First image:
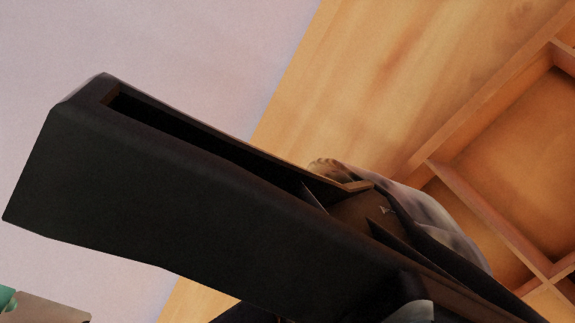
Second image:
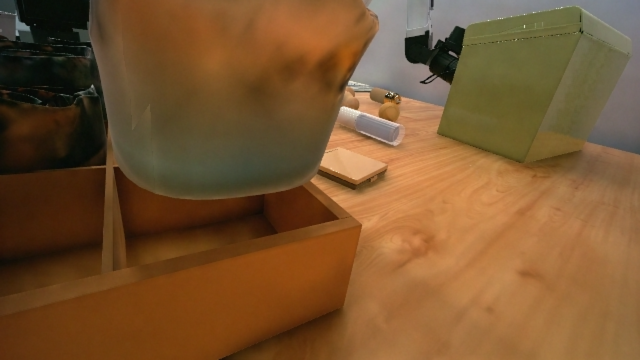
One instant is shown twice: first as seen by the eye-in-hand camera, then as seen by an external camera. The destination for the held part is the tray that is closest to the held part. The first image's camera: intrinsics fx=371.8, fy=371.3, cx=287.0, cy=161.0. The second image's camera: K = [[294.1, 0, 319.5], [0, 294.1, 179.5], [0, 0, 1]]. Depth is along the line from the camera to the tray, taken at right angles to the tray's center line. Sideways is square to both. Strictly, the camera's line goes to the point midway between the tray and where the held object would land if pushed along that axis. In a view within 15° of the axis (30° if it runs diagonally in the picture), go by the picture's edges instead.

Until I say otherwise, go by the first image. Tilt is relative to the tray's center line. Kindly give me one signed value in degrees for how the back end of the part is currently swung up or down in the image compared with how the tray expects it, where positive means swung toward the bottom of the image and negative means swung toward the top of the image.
-16°
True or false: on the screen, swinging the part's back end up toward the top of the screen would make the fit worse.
True
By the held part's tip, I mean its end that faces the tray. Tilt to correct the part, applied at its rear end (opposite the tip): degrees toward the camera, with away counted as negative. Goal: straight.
4°
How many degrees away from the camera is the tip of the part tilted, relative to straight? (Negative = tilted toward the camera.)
-4°
